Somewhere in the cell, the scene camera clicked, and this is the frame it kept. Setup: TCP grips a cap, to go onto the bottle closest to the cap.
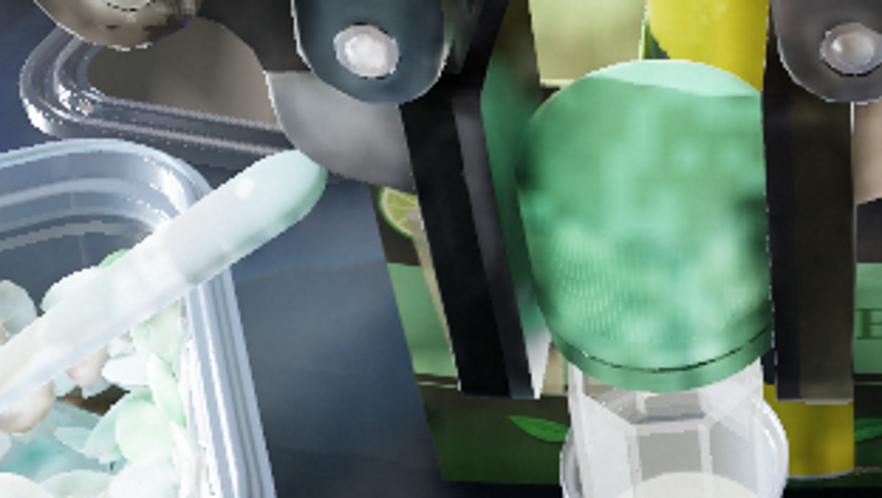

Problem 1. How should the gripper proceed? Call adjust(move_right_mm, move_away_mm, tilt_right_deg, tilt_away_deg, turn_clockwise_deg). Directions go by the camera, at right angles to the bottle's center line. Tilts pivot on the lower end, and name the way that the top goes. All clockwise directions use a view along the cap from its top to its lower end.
adjust(-1.2, -2.8, 1, 3, 0)
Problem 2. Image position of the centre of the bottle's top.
(664, 360)
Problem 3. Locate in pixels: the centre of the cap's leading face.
(669, 296)
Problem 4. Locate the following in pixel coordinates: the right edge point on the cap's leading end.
(793, 281)
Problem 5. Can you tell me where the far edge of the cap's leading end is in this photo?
(659, 209)
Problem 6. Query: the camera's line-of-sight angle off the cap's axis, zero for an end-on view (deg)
43 degrees
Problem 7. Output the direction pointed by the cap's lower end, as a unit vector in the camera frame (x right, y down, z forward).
[0.04, 0.72, 0.69]
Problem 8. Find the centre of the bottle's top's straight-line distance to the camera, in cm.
17.3 cm
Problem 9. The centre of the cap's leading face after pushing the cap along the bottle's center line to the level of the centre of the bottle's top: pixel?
(673, 339)
